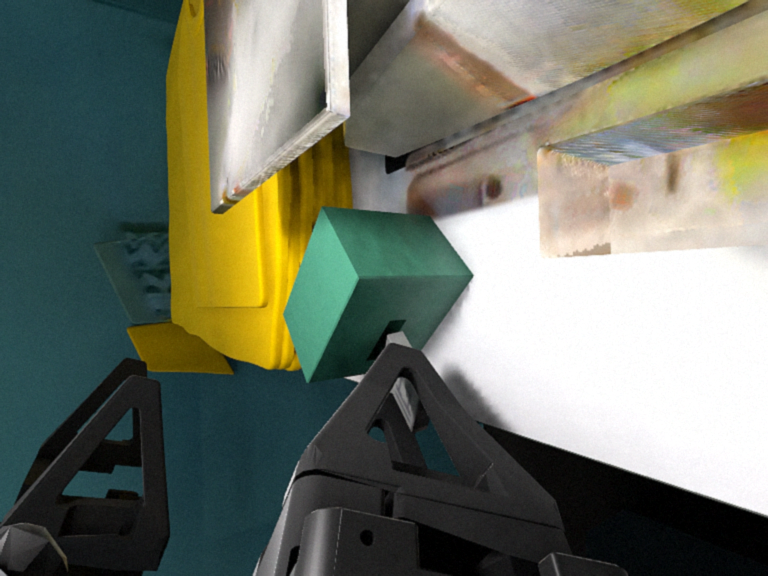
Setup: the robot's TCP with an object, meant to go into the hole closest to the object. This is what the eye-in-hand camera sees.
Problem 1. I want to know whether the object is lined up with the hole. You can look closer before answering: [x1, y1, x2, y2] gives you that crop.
[330, 280, 500, 450]
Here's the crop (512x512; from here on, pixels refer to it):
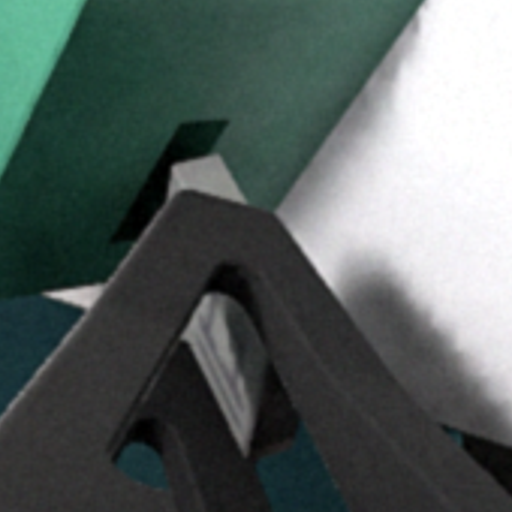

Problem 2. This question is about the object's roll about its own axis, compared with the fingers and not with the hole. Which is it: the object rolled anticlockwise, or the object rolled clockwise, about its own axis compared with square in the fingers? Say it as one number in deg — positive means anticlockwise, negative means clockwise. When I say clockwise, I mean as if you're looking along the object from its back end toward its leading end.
16

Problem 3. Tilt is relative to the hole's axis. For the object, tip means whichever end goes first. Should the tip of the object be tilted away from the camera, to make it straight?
No

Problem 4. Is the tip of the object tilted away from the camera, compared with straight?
Yes

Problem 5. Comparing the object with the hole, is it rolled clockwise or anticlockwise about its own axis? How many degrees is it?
16 degrees anticlockwise

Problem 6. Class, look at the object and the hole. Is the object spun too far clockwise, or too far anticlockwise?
anticlockwise
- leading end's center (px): (184, 215)
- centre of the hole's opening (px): (167, 183)
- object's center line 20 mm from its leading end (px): (240, 327)
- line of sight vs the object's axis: 57 degrees
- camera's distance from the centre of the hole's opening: 18.9 cm
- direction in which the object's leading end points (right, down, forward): [-0.37, -0.66, 0.66]
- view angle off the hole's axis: 61 degrees
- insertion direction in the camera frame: [-0.40, -0.71, 0.58]
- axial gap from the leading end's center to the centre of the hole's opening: 4.4 mm
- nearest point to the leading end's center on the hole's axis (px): (180, 207)
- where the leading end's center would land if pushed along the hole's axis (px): (172, 191)
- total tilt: 6 degrees
